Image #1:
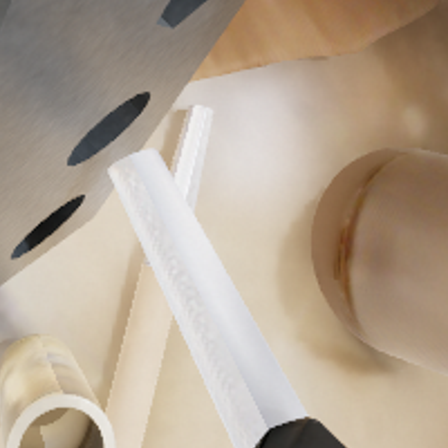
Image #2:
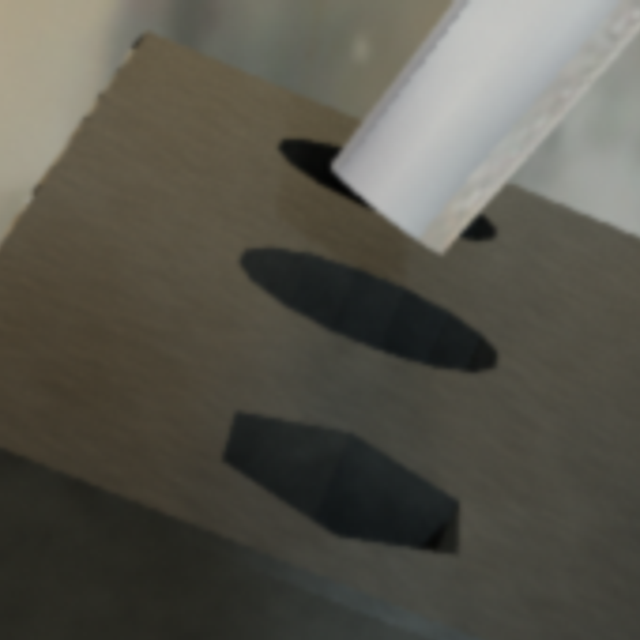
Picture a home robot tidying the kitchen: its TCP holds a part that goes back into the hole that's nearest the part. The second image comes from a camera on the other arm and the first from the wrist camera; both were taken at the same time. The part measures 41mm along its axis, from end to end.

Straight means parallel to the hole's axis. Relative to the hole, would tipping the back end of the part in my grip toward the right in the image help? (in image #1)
Yes
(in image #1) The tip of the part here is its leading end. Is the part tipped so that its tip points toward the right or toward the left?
Its tip points toward the right.
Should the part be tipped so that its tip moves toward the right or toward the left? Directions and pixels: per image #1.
Its tip should move toward the left.
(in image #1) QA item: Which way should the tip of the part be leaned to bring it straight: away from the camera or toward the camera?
The tip should be leaned 8° toward the camera.
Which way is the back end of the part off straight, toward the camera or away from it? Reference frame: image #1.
Toward the camera, by 8°.
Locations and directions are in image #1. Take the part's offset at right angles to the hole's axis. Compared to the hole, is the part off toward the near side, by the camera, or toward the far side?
Toward the far side, 2.1 mm.
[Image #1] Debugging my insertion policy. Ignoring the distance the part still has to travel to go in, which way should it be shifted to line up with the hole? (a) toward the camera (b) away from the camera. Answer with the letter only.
a
